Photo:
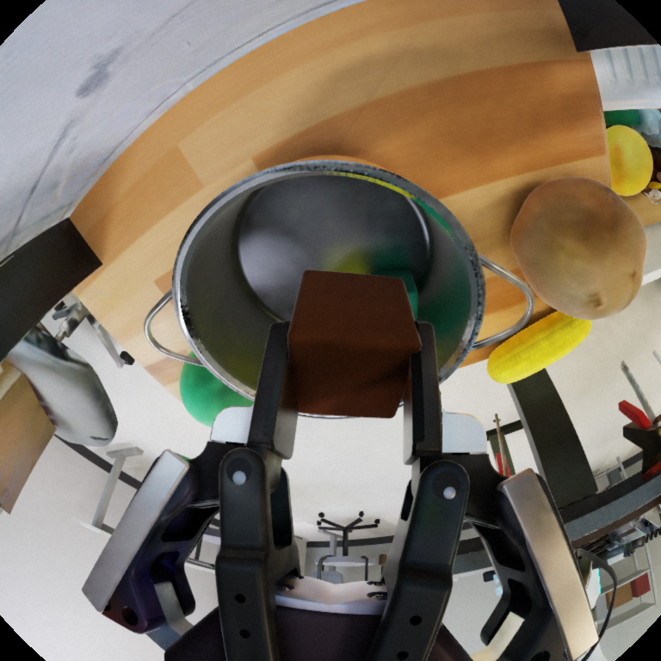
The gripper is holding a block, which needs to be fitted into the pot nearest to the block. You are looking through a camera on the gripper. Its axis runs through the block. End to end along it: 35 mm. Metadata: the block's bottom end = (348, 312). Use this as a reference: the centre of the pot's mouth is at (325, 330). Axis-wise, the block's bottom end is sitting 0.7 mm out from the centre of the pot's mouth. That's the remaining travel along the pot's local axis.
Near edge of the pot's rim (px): (327, 171)
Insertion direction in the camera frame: [0.04, -0.65, 0.76]
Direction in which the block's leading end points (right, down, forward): [0.04, -0.65, 0.76]
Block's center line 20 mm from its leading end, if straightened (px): (349, 349)
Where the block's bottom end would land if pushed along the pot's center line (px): (348, 310)

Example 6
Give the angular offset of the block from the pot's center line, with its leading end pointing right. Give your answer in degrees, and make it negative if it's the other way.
0

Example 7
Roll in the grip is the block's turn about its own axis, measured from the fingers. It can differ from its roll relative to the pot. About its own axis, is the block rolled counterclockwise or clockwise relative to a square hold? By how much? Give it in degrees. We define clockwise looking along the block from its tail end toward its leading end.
Clockwise, 9°

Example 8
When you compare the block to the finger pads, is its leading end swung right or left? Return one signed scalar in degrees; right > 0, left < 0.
-4

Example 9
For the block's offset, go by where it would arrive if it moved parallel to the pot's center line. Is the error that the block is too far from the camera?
No

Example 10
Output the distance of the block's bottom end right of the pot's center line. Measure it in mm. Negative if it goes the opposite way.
8.7
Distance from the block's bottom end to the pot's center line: 13.5 mm
